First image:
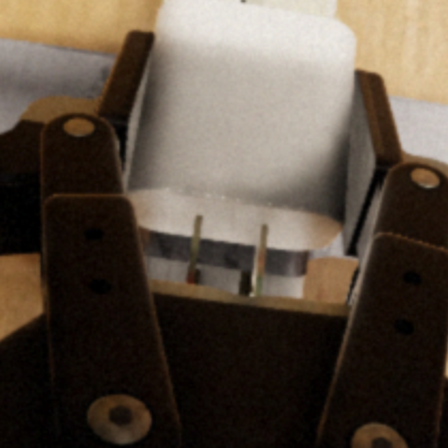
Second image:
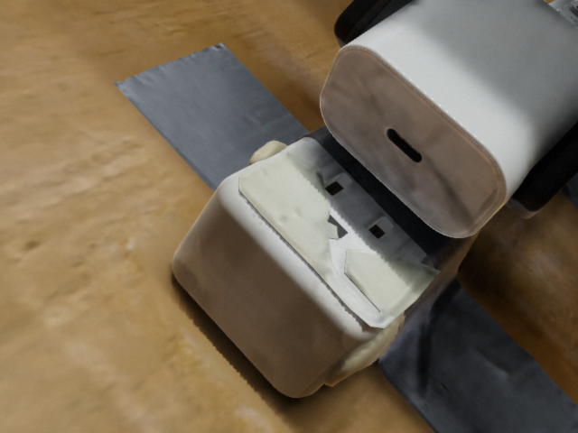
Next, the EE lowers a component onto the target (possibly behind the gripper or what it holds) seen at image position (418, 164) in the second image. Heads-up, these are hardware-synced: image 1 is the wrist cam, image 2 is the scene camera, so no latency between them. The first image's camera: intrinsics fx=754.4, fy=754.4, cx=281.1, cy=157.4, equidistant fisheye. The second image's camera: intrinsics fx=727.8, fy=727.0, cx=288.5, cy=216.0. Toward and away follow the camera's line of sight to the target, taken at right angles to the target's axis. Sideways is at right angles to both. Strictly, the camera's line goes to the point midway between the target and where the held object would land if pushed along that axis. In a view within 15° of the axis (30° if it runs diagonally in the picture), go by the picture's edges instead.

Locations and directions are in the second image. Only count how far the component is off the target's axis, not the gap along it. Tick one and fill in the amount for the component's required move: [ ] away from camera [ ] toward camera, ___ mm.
Away from camera, 4 mm
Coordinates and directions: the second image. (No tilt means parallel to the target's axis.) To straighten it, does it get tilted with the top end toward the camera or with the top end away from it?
Top away
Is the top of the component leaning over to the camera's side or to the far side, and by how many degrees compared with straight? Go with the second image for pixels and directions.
To the camera's side, 20 degrees.
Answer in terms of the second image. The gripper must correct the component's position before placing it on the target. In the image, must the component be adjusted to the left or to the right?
To the right
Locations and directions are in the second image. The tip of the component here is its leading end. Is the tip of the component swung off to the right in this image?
Yes.
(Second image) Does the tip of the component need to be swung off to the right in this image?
No.
